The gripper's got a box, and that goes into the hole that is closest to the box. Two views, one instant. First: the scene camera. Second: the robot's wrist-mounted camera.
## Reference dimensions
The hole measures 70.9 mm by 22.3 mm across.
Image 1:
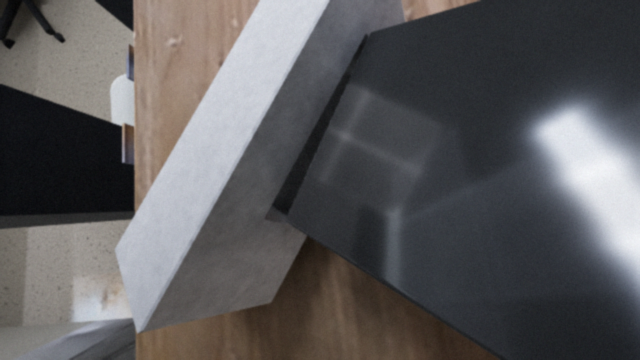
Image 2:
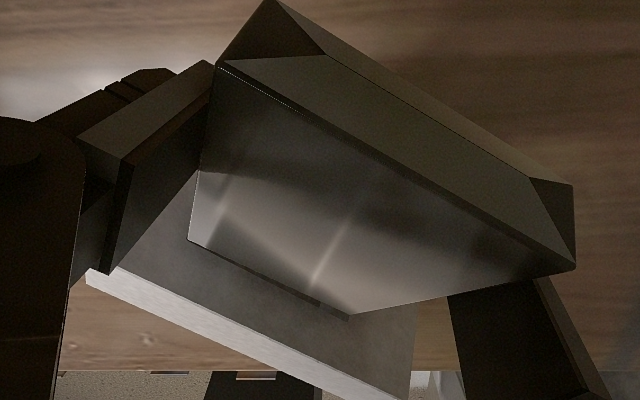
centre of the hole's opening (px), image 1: [331, 139]
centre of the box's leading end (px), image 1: [342, 135]
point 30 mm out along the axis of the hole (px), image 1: [411, 165]
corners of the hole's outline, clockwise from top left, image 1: [366, 32], [383, 78], [303, 228], [263, 219]
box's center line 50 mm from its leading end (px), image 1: [547, 160]
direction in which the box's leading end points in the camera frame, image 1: [-0.69, -0.23, 0.69]
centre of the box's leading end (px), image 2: [281, 257]
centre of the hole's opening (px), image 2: [281, 258]
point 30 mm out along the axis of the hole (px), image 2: [318, 231]
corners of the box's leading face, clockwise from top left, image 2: [211, 196], [362, 272], [349, 316], [185, 239]
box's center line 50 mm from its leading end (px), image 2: [334, 212]
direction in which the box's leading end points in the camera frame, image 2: [-0.37, 0.37, 0.85]
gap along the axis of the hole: 0.50 cm
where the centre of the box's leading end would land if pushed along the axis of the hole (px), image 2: [276, 261]
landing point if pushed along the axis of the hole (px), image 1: [331, 132]

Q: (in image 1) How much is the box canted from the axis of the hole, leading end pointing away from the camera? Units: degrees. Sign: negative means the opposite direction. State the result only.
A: +6

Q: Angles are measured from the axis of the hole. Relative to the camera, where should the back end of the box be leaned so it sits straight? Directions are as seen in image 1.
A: Away from the camera

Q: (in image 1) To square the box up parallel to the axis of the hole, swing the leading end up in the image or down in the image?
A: up

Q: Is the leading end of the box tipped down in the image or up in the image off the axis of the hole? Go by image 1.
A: down

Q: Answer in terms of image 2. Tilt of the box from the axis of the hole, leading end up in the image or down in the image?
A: up
